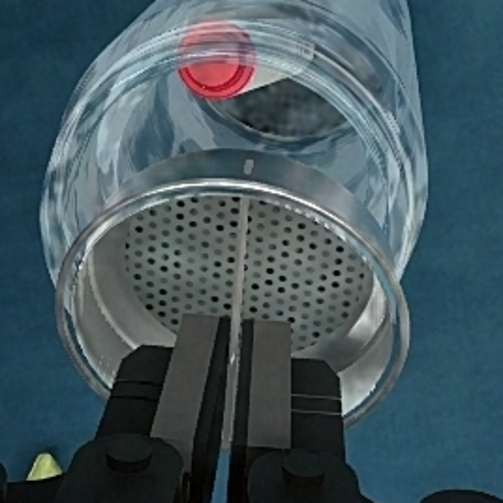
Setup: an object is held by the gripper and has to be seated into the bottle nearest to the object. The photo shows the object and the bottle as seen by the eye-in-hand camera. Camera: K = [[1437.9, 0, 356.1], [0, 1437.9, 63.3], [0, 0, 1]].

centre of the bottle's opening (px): (223, 227)
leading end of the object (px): (244, 265)
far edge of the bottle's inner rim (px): (175, 377)
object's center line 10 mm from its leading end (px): (234, 309)
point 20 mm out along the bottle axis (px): (208, 268)
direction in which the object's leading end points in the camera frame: [0.07, -0.52, 0.85]
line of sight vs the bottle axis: 19 degrees
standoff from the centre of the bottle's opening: 13.7 mm
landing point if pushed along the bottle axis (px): (252, 237)
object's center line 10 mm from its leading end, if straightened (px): (237, 288)
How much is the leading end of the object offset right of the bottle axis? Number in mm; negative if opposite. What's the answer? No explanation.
4.9
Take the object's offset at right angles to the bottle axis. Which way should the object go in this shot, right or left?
It should go left.
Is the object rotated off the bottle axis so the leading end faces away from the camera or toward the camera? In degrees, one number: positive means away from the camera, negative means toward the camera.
-20
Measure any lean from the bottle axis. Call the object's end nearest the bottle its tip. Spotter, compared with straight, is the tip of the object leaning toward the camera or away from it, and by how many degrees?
Toward the camera, 20°
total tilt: 21 degrees
